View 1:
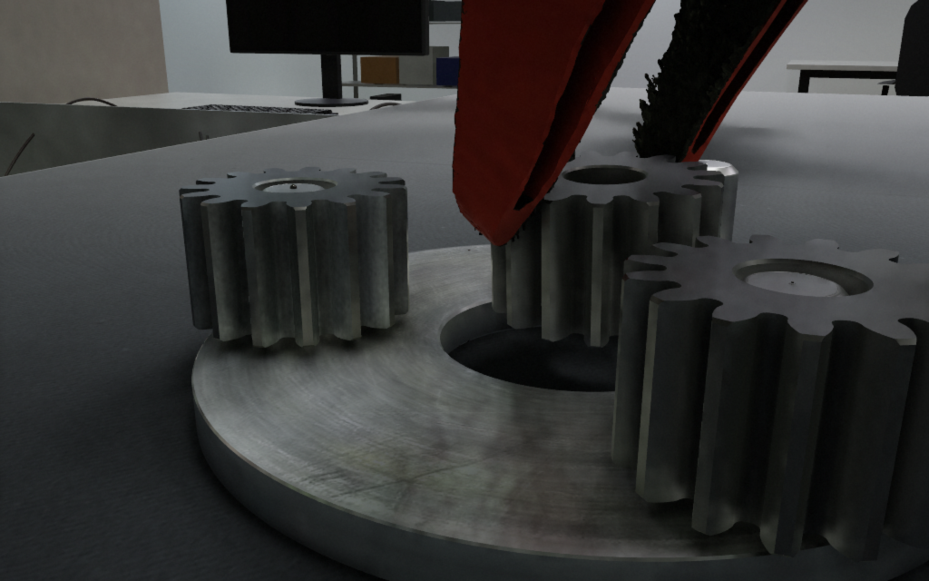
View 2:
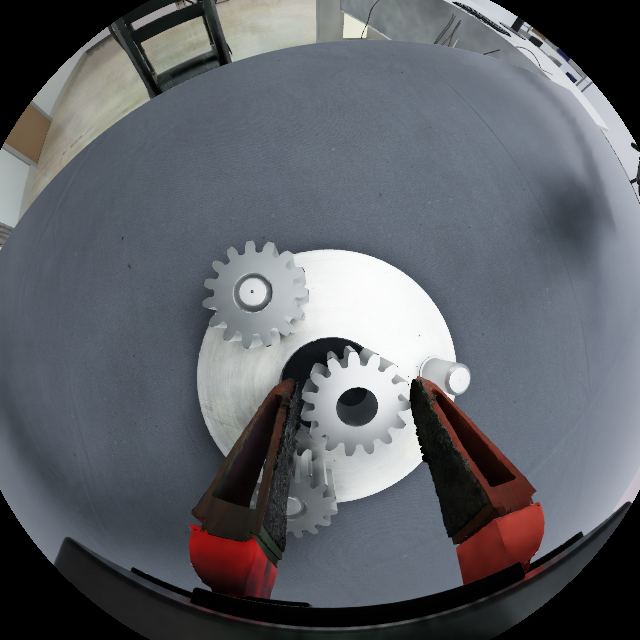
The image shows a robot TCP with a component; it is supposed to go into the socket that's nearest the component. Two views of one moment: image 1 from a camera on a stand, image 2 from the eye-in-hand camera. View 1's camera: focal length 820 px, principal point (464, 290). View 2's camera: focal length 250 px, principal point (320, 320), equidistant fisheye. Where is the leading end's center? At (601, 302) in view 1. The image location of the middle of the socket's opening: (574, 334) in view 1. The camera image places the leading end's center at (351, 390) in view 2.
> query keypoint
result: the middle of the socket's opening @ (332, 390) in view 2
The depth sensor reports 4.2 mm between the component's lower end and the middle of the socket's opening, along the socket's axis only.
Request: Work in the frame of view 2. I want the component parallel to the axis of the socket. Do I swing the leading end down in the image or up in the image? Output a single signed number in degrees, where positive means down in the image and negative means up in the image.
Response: +1

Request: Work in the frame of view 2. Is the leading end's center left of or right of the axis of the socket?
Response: Right

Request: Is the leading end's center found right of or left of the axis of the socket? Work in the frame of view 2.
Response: Right

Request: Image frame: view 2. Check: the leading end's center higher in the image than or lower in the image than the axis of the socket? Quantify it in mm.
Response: 1 mm higher

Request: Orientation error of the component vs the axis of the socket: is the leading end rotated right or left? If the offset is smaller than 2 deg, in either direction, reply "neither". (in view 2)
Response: Right

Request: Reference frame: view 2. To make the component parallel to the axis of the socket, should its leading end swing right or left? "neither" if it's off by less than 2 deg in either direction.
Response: Left

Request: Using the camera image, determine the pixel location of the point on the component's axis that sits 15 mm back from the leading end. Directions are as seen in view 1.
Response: (603, 227)

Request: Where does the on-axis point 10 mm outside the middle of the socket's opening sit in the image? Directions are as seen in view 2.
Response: (333, 395)

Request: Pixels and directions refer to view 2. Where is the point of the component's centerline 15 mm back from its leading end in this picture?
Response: (354, 399)

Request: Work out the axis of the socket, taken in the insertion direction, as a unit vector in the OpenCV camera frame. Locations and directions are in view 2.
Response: [-0.04, 0.05, 1.00]

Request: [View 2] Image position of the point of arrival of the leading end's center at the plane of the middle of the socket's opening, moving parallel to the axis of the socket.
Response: (349, 388)

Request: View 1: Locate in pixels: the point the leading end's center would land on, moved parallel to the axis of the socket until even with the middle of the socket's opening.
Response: (600, 322)

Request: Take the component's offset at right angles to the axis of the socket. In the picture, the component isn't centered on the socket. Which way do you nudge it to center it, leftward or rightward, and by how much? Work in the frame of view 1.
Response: Leftward, 5 mm

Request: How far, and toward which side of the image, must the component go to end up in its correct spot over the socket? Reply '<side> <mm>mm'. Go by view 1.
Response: left 5mm
